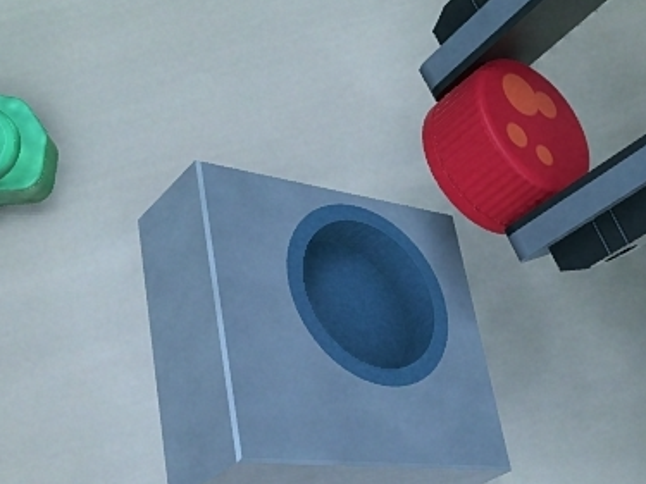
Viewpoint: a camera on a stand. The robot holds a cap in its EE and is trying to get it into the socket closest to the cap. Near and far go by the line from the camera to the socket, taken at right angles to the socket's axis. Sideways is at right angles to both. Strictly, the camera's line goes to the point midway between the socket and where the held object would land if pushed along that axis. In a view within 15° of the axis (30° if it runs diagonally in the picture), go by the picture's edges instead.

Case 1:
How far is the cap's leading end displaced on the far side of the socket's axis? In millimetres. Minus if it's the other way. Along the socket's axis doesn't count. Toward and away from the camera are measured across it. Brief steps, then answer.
Leading end at (480, 167), socket at (371, 292)
Gap along the axis ≈ 27.3 mm
Pushed straight in, it lands at (393, 232)
Its miss has a component of 53.3 px to the far side
Scale that way ≈ 3.27 px/mm
Offset = 53.3 / 3.27 = 16.3 mm
So: 16.3
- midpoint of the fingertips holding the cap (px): (519, 143)
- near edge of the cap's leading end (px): (442, 193)
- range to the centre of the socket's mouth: 22.2 cm
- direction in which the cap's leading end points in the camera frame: [-0.59, 0.40, 0.70]
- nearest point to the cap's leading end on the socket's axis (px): (460, 229)
